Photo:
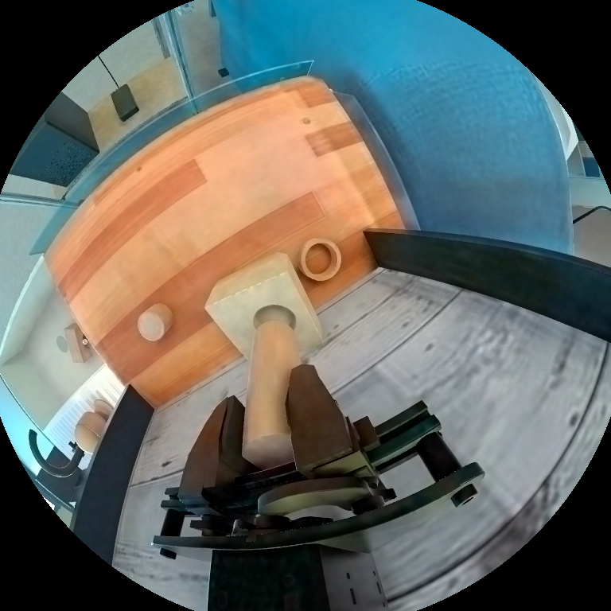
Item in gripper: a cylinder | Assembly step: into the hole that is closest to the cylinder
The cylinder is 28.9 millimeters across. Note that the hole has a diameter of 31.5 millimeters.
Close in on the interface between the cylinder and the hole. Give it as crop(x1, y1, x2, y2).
crop(130, 260, 370, 500)
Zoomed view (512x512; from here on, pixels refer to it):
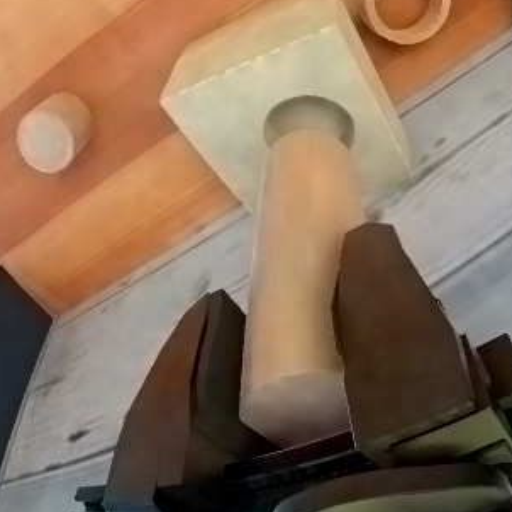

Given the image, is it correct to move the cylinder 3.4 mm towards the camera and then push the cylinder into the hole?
Not yet. Tilt the cylinder's rear end 16° away from the camera, pivoting on its leading end. Then make that move, and guide it straight in.
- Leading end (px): [308, 170]
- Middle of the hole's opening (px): [308, 133]
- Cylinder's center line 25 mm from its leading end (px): [310, 214]
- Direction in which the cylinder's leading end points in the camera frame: [-0.14, -0.34, 0.93]
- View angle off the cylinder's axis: 28°
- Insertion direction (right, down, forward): [-0.08, -0.58, 0.81]
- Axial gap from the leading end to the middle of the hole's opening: 14.4 mm
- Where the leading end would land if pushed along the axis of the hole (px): [309, 141]
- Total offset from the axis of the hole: 3.4 mm
